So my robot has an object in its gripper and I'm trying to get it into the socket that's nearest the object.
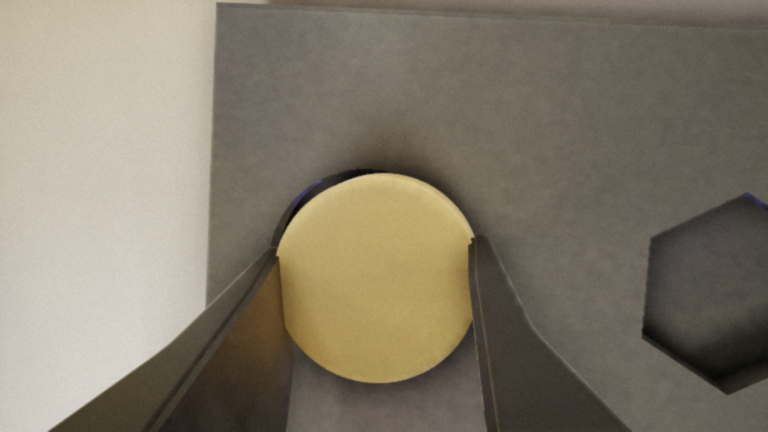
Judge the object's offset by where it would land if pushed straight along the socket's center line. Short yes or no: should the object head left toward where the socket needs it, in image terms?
Yes
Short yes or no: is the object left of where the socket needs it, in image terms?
No
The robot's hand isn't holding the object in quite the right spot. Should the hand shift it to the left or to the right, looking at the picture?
It should shift it to the left.
